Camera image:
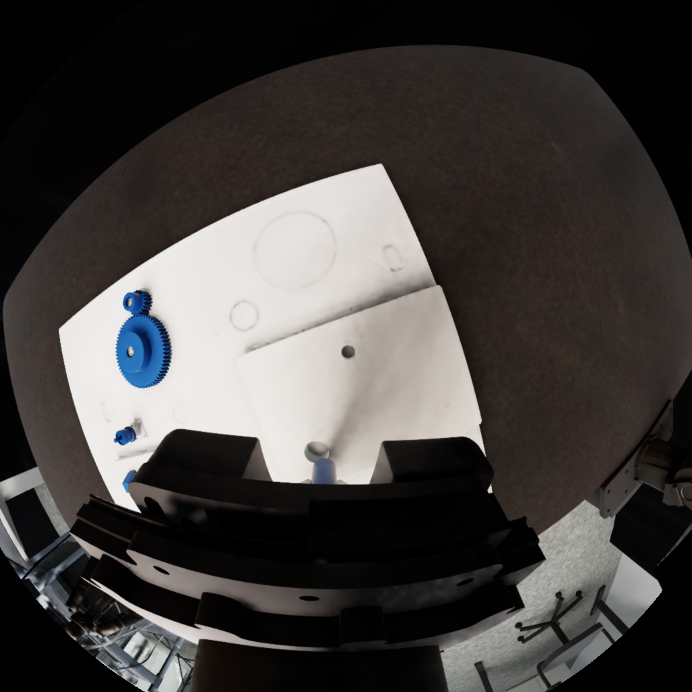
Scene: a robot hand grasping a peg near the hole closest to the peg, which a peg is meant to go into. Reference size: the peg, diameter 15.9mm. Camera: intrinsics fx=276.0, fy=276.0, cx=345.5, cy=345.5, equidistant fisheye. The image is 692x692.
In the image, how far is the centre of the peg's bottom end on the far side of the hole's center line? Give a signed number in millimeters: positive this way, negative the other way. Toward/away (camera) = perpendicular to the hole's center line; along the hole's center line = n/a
6.5
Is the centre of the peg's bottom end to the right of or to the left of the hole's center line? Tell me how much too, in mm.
7.7 mm right
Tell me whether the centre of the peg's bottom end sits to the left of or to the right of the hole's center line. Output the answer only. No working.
right
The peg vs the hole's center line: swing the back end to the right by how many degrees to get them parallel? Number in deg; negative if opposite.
-3
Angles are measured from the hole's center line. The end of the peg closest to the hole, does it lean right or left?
It leans left.
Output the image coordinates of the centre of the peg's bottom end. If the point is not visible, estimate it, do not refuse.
(324, 468)
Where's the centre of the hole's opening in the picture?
(316, 452)
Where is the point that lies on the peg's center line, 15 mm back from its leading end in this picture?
(324, 478)
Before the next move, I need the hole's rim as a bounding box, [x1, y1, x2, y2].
[304, 441, 328, 463]
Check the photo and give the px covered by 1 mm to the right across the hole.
1.4
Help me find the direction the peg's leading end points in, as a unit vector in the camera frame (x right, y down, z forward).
[-0.06, 0.00, 1.00]
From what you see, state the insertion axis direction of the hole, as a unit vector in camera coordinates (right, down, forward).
[0.00, -0.02, 1.00]
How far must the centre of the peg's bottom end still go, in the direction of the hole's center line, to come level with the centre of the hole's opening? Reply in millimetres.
9.4 mm
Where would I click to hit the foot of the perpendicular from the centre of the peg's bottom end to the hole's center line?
(315, 457)
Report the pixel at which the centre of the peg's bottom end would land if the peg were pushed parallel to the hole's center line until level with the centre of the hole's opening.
(325, 462)
